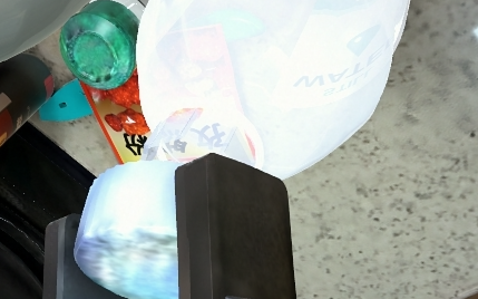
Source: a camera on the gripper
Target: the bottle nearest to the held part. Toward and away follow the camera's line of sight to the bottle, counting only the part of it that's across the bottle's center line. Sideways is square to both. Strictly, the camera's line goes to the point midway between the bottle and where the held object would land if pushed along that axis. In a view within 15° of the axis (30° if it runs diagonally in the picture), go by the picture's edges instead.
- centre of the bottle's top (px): (188, 182)
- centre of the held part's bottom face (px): (172, 209)
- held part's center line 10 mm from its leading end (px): (163, 254)
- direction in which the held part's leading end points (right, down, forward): [0.17, -0.82, 0.54]
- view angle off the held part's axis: 59.0 degrees
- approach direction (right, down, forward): [0.35, -0.60, 0.72]
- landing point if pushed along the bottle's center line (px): (211, 140)
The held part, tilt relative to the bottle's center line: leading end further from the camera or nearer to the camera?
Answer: nearer
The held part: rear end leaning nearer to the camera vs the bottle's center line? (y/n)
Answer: no
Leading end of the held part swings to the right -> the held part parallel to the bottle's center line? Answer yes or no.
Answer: yes
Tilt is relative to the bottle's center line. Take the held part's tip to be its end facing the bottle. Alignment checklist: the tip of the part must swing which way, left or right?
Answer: right
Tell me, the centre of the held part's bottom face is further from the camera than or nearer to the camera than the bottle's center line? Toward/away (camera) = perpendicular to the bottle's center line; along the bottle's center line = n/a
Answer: nearer
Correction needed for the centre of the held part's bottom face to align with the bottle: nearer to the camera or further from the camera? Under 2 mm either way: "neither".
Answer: further
